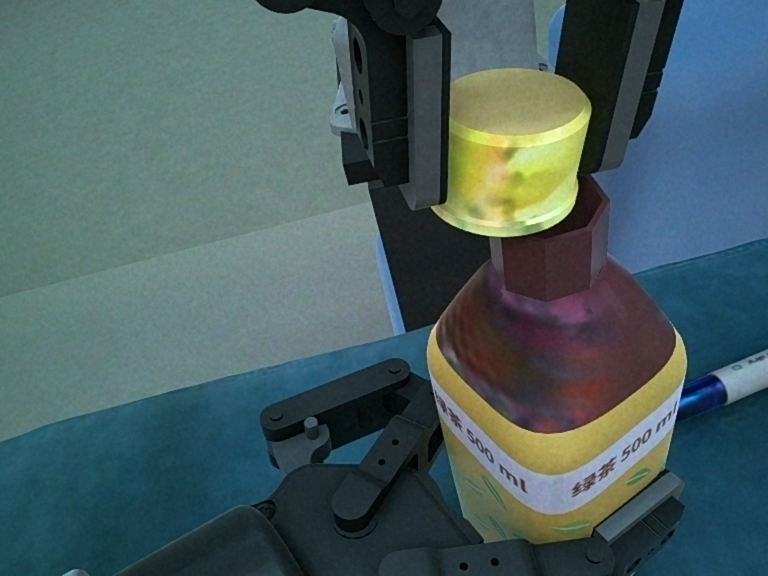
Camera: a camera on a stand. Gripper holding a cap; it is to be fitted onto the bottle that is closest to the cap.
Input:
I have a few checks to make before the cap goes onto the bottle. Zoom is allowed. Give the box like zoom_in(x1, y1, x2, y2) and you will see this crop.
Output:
zoom_in(340, 0, 700, 360)
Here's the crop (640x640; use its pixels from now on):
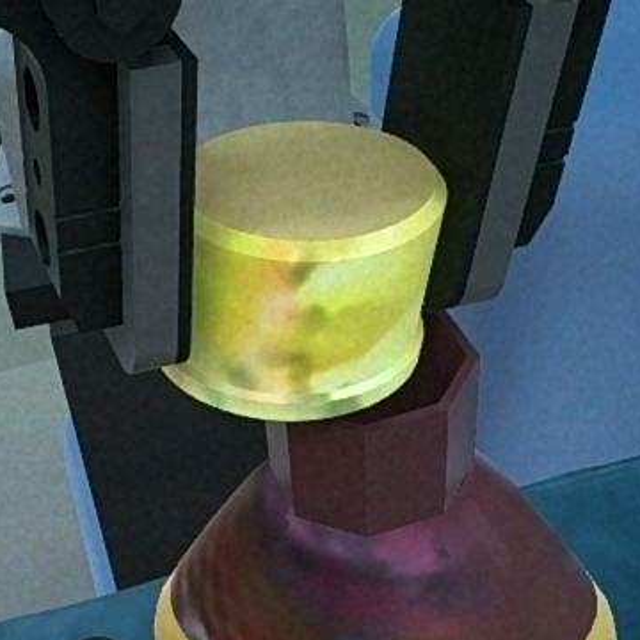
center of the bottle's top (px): (366, 358)
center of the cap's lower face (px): (283, 340)
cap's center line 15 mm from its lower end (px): (295, 236)
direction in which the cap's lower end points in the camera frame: [0.03, 0.72, 0.70]

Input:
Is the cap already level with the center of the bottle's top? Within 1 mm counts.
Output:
no
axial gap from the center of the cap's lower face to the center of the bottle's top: 6.4 mm
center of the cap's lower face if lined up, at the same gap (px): (365, 319)
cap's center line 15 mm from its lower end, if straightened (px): (275, 241)
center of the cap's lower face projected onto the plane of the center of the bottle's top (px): (287, 378)

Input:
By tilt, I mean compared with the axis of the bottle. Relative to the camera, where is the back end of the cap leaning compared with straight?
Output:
Away from the camera

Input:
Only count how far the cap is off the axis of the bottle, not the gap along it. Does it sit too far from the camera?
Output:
No.

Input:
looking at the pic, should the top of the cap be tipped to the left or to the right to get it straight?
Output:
left

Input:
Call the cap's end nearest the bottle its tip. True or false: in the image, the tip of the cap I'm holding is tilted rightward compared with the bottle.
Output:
False
